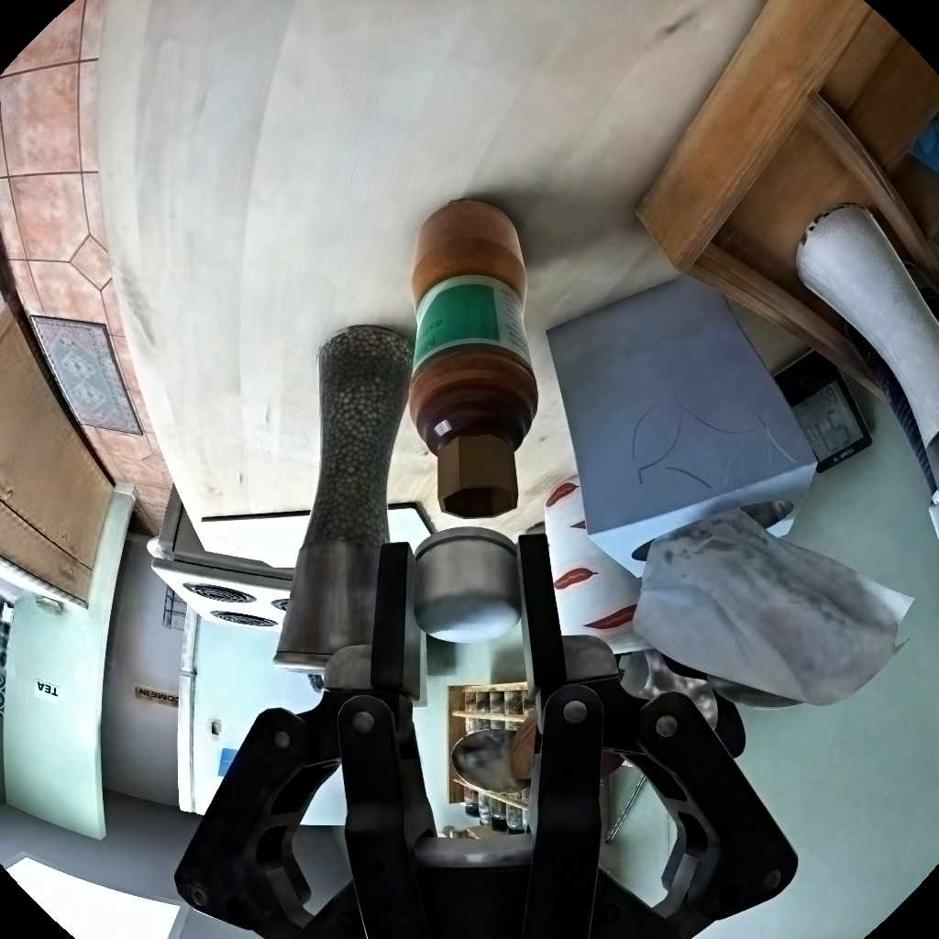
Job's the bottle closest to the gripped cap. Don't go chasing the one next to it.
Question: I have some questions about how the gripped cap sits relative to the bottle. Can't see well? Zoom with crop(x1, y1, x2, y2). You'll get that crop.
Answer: crop(390, 460, 630, 700)
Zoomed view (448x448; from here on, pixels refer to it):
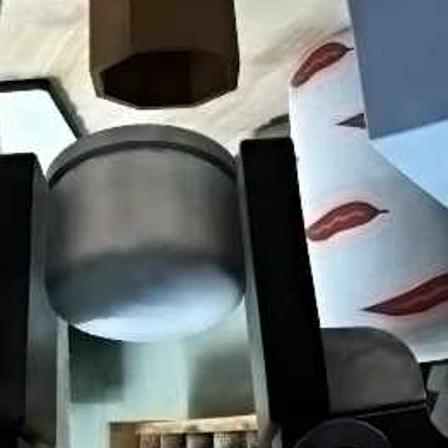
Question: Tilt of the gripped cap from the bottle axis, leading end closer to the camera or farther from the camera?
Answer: Farther
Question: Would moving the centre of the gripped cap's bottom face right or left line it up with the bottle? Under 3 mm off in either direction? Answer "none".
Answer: Right
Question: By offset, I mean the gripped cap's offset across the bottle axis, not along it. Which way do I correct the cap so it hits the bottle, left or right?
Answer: right
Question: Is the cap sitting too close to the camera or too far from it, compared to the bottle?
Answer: Too far
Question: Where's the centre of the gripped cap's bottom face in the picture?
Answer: [143, 188]
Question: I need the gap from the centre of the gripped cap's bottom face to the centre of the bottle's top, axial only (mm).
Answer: 16.8
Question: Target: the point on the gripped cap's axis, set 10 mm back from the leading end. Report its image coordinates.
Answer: [144, 244]
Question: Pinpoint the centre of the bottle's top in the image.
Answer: [165, 80]
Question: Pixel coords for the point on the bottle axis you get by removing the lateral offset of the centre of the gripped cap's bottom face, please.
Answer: [171, 183]
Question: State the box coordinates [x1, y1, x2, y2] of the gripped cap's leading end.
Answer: [43, 122, 242, 242]
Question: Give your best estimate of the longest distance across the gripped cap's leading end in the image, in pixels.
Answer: 199
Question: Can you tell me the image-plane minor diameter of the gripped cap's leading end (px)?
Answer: 120
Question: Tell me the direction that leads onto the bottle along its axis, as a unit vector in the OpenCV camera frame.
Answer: [-0.04, -0.87, 0.49]
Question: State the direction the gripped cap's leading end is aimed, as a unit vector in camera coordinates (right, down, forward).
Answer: [-0.03, -0.65, 0.76]
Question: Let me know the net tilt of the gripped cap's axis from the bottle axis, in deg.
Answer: 20
